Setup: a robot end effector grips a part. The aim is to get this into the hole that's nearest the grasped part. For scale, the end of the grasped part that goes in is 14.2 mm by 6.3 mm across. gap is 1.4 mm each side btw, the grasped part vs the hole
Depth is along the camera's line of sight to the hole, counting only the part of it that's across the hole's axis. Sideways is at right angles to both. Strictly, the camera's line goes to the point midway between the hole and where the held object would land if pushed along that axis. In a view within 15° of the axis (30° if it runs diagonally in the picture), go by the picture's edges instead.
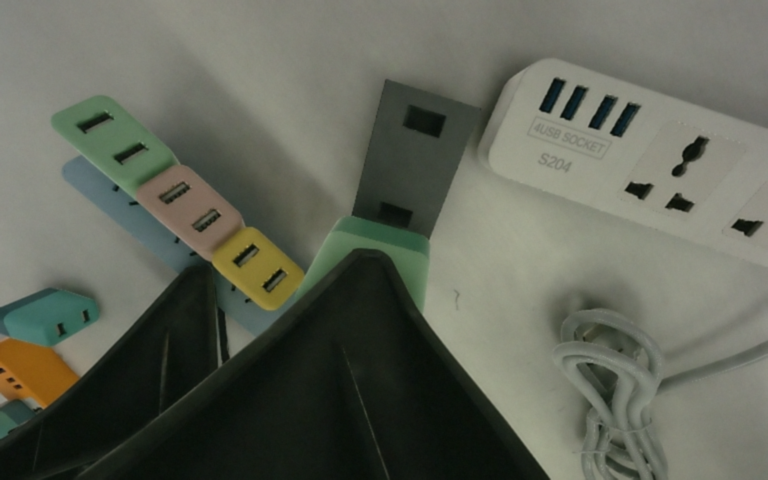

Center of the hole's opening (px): (394, 214)
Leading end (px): (387, 227)
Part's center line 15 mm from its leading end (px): (381, 245)
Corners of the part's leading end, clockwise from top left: (374, 219), (402, 227), (399, 235), (372, 228)
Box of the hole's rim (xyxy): [375, 200, 413, 228]
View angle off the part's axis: 35°
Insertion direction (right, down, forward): [0.15, -0.37, 0.92]
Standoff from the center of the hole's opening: 3.1 mm
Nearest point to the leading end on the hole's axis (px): (393, 216)
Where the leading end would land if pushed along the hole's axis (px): (388, 225)

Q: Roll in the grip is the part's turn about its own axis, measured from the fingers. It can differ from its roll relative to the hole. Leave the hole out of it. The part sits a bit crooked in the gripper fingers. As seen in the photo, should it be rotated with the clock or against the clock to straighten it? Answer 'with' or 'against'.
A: with

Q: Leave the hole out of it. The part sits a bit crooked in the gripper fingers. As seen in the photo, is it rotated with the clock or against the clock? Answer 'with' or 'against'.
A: against

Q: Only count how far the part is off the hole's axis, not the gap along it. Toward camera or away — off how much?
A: 6.5 mm away from the camera.

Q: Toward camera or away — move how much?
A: 6.5 mm toward the camera.

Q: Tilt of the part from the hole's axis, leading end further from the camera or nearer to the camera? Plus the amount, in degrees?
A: Nearer, 14°

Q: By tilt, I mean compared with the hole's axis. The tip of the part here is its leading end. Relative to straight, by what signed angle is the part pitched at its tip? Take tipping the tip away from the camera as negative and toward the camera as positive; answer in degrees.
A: +14°

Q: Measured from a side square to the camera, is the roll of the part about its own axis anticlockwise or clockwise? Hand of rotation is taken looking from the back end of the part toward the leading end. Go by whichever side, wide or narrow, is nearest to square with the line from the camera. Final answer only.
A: Anticlockwise
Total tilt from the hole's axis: 15°
